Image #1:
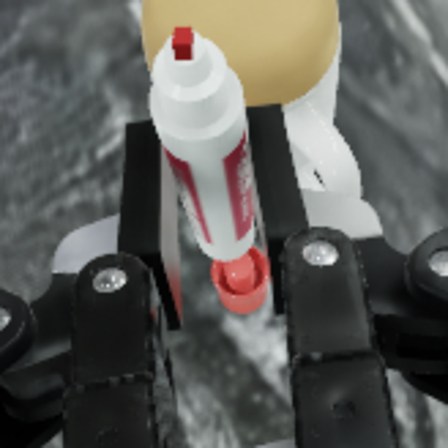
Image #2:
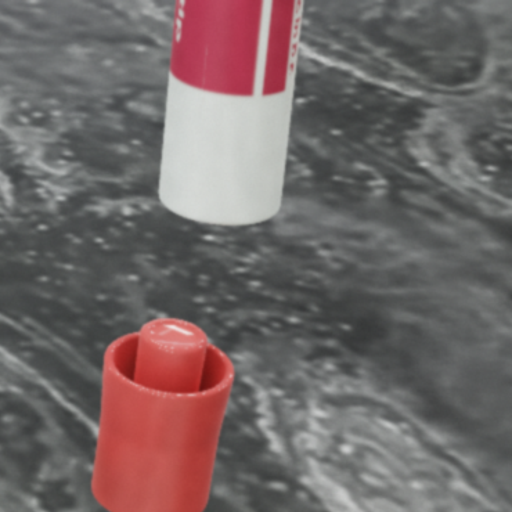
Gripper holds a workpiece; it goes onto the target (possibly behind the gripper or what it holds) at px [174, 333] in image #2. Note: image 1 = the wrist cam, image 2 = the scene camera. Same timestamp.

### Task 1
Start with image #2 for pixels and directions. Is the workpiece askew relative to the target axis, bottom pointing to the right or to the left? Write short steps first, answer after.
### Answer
Bottom at (219, 203)
20 mm back along its center line: (232, 67)
If it were straight, that would be at (239, 74)
The difference has a component of 7.9 px to the left
At about 7.37 px/mm, that's 7.9 / 7.37 = 1.1 mm
Its tail end leans asin(1.1 / 20) = 3° that way, so its bottom points to the right
Final answer: Right
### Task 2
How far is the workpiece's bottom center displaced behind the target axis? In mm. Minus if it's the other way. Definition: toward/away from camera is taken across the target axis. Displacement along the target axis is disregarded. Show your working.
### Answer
Image #2: bottom at (219, 203), target at (174, 333)
Image #1: bottom at (225, 233), target at (239, 265)
Let g be the gap along the axis, d the offset away from image #2's camera, and s the offset to the right in image #2
s ≈ 3.4 mm
In image #2 it looks 18.7 mm out along the axis: 0.87 g + 0.49 d = 18.7
In image #1 it looks 9.9 mm out along the axis: 0.33 g - 0.81 d + 0.49 s = 9.9
Solving: g = 22.1 mm, d = -1.1 mm
Final answer: -1.1
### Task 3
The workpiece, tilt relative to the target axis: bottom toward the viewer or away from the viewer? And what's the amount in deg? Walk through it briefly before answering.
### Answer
Bottom at (219, 203)
20 mm back along its center line: (232, 67)
If it were straight, that would be at (239, 74)
The difference has a component of 6.1 px away from the viewer
At about 3.13 px/mm, that's 6.1 / 3.13 = 1.9 mm
Its tail end leans asin(1.9 / 20) = 5° that way, so its bottom points toward the viewer
Final answer: Toward, 5°
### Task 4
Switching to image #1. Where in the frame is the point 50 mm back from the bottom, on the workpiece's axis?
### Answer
(213, 176)
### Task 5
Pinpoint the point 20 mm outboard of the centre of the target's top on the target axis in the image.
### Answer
(235, 243)
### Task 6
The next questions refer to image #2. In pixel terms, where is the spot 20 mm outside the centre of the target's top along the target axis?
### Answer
(193, 209)
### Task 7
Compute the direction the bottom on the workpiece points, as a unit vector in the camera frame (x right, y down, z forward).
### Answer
[-0.11, 0.90, 0.41]
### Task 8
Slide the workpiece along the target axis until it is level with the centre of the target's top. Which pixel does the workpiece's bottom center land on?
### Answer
(197, 341)
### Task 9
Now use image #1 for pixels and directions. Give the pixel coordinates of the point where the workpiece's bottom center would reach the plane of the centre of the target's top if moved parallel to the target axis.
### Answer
(230, 258)
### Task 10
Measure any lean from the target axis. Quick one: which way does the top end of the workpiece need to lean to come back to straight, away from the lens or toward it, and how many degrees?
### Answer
Away from the lens, 6°
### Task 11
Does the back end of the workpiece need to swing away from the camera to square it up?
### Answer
Yes
